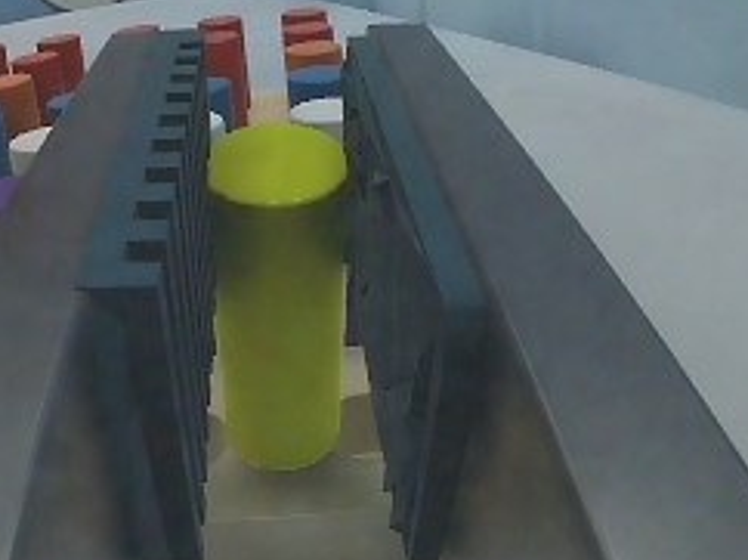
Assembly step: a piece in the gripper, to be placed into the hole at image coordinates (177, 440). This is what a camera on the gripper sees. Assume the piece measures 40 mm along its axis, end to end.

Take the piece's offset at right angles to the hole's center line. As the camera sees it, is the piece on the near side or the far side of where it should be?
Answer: the near side
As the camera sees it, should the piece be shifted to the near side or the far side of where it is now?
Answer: the far side
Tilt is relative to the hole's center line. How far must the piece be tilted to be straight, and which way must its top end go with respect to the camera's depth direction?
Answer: 12.7 degrees, top end away from the camera
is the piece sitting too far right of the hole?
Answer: yes
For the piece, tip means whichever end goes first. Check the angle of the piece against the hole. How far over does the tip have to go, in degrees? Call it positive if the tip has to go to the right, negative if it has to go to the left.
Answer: +2.0°
